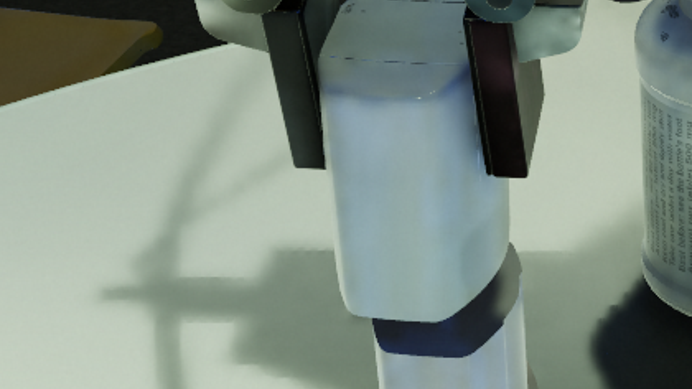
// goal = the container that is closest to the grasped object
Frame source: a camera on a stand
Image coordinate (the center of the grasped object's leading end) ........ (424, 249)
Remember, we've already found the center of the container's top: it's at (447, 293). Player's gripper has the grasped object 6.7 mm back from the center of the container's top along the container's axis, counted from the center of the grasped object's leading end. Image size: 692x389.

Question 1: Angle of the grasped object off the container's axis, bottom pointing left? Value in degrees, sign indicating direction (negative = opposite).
0
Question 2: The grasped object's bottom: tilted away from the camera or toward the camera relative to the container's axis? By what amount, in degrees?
2° away
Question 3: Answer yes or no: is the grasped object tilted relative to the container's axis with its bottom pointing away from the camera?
Yes
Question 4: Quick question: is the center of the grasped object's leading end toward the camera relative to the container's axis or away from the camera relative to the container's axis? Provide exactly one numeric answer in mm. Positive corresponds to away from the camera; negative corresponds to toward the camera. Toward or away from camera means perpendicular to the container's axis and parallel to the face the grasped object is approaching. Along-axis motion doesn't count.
4.7
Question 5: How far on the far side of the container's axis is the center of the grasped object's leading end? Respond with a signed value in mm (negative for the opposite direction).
4.7
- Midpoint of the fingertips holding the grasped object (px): (418, 134)
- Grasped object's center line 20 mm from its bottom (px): (417, 153)
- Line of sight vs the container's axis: 58°
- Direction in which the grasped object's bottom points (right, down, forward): [0.07, 0.86, 0.51]
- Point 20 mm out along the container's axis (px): (439, 196)
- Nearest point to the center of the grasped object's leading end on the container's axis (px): (444, 261)
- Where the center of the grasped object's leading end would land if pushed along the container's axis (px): (427, 281)
